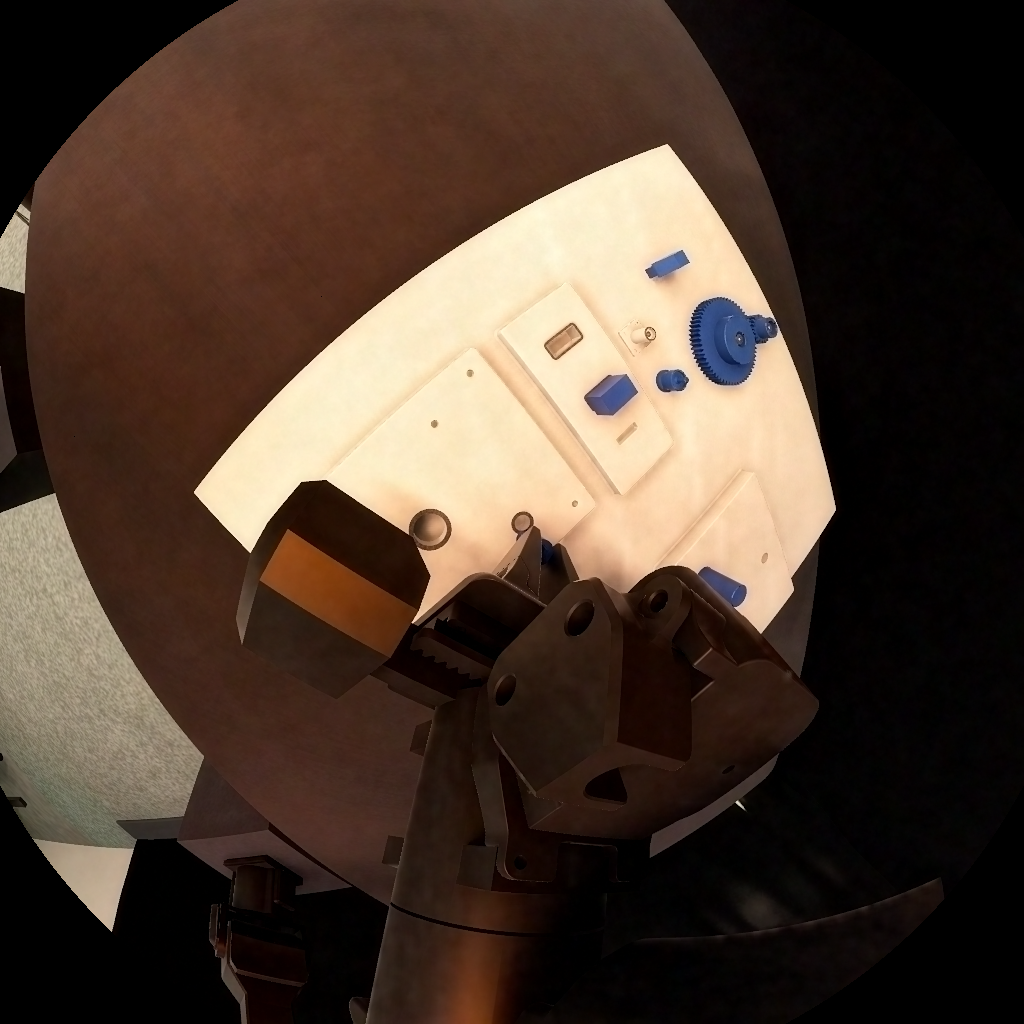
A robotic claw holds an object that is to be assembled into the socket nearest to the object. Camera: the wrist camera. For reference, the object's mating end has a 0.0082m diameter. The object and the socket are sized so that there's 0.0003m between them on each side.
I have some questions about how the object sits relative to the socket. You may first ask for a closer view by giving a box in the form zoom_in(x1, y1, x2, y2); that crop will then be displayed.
zoom_in(480, 490, 580, 590)
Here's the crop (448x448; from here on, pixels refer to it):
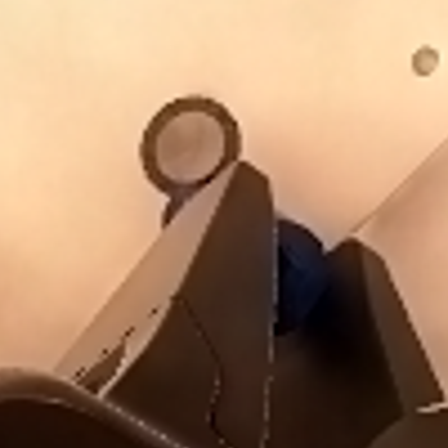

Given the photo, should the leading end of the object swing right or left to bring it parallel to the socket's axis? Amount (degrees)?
Can't tell exactly from this view: somewhere between 15° left and 22° right. A closer look or another angle would help.

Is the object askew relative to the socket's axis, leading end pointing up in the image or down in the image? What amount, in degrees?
Can't tell exactly from this view: probably between 19° up and 18° down. I'd look again from closer, or from another side.

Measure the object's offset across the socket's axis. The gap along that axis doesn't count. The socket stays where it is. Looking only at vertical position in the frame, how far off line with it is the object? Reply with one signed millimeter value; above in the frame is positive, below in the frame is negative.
-7 mm
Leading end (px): [194, 217]
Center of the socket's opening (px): [191, 147]
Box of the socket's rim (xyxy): [155, 111, 225, 183]
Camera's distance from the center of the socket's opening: 21.3 cm
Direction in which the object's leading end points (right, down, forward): [-0.26, -0.18, 0.95]
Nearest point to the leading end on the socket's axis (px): [202, 156]
